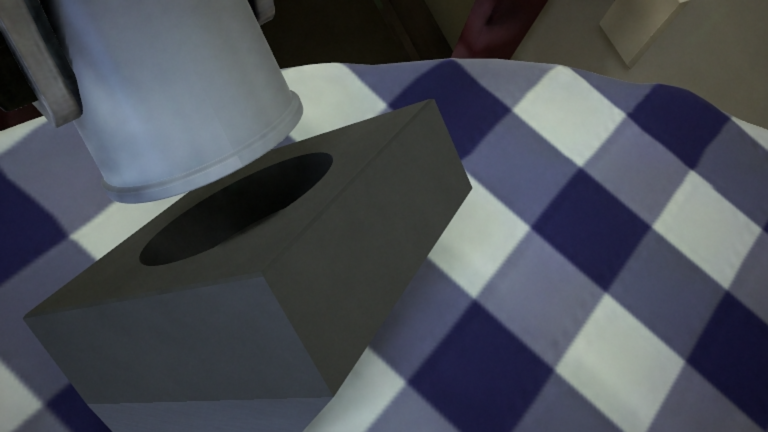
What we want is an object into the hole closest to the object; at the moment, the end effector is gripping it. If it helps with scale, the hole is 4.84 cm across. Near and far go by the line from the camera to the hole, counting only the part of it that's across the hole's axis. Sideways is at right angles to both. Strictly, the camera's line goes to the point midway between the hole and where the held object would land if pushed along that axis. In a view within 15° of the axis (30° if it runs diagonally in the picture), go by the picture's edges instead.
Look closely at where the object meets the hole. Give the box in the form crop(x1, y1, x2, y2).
crop(20, 0, 410, 390)
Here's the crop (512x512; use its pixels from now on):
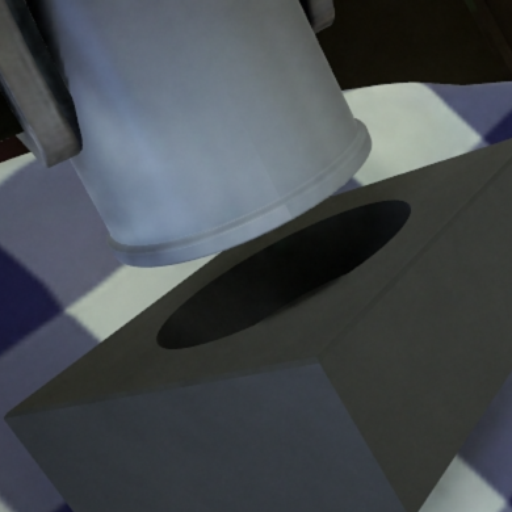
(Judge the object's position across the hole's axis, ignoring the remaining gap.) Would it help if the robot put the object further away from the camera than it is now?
Yes
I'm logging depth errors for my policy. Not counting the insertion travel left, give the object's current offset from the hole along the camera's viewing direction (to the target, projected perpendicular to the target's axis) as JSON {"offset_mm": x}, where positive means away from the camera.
{"offset_mm": -3}
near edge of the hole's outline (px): (303, 300)
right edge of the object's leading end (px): (367, 134)
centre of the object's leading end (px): (244, 192)
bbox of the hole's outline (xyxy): [156, 200, 411, 349]
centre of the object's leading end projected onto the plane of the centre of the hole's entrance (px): (289, 270)
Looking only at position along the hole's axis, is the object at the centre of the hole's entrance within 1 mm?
no
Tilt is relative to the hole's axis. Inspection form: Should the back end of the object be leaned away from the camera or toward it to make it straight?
The back end should be leaned 9.4° away from the camera.
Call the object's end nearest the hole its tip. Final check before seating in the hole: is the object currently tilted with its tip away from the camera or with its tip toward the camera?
It is tilted with its tip 9.4° away from the camera.
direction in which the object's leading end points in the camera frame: [0.32, 0.82, 0.47]
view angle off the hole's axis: 77.0°
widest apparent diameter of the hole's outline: 286 px
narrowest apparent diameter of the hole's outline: 65 px
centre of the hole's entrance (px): (284, 268)
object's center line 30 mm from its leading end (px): (154, 15)
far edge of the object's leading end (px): (227, 160)
